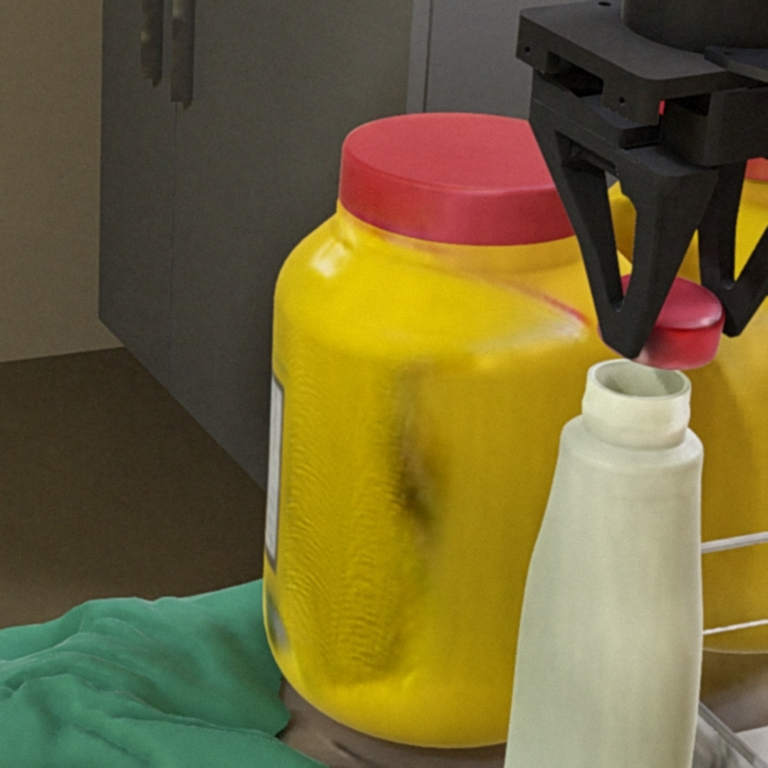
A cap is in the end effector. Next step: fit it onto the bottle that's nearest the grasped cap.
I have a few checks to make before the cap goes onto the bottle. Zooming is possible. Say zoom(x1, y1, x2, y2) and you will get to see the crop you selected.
zoom(538, 250, 768, 480)
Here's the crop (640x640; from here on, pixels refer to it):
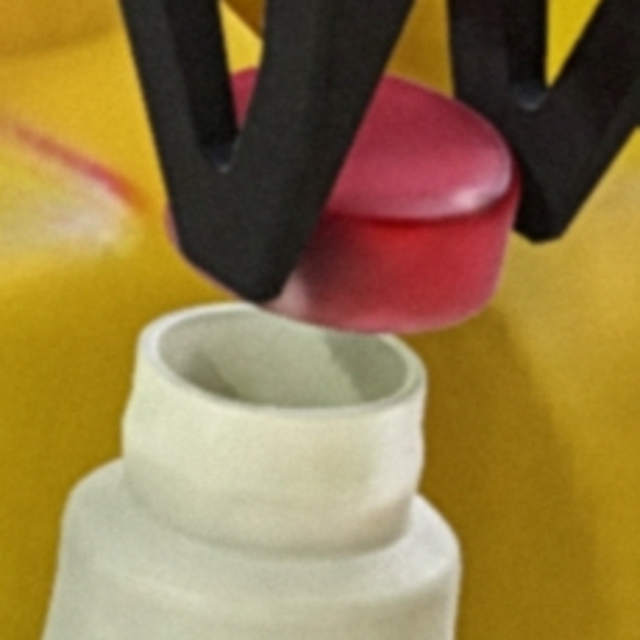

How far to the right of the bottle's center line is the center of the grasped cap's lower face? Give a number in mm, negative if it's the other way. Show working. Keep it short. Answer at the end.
Leading end at x=331, y=245, bottle at x=282, y=356
Gap along the axis ≈ 16.3 mm
Pushed straight on, it lands at x=316, y=378
Its miss has a component of 35.9 px to the right
Scale that way ≈ 8.84 px/mm
Offset = 35.9 / 8.84 = 4.1 mm
=> 4.1

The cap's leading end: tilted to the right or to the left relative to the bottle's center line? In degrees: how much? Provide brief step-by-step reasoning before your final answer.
Leading end at x=331, y=245
10 mm back along its center line: x=349, y=168
If it were straight, that would be at x=341, y=162
The difference has a component of 8.2 px to the right
At about 9.01 px/mm, that's 8.2 / 9.01 = 0.9 mm
Its upper end leans asin(0.9 / 10) = 5° that way, so its leading end points to the left
=> 5° left

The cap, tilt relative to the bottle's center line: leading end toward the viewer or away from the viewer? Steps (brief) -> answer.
Leading end at x=331, y=245
10 mm back along its center line: x=349, y=168
If it were straight, that would be at x=341, y=162
The difference has a component of 4.0 px toward the viewer
At about 3.2 px/mm, that's 4.0 / 3.2 = 1.2 mm
Its upper end leans asin(1.2 / 10) = 7° that way, so its leading end points away from the viewer
=> away

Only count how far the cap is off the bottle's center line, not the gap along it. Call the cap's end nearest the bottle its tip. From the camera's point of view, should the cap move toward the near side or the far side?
Toward the far side.

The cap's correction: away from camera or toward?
Away from the camera.
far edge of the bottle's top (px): x=289, y=302
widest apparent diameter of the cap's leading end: 343 px
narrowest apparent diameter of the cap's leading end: 164 px
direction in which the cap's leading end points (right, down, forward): [-0.13, 0.85, 0.52]
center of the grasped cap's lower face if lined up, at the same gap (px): x=297, y=224
